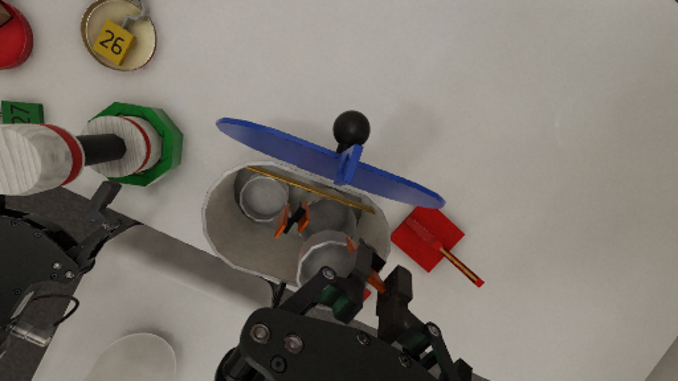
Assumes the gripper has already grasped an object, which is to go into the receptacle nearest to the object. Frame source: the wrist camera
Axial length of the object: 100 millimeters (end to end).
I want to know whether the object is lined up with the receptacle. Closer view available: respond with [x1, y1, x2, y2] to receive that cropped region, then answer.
[180, 80, 450, 350]
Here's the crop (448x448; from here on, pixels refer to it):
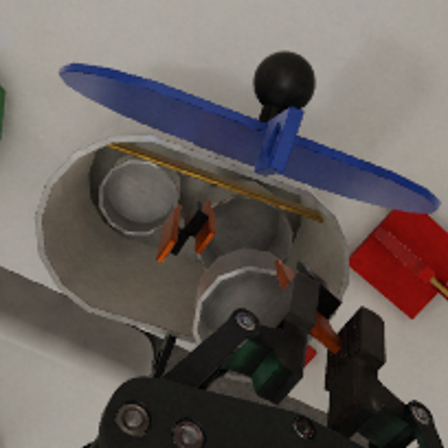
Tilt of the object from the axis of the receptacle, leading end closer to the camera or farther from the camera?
Farther
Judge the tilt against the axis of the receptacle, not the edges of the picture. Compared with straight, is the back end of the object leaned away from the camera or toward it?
Toward the camera
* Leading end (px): [247, 299]
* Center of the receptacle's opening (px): [244, 242]
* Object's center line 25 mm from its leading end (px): [251, 316]
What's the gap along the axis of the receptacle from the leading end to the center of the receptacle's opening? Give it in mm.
Unclear from this far: about 63 to 97 mm. A closer look would settle it.
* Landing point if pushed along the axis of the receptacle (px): [235, 243]
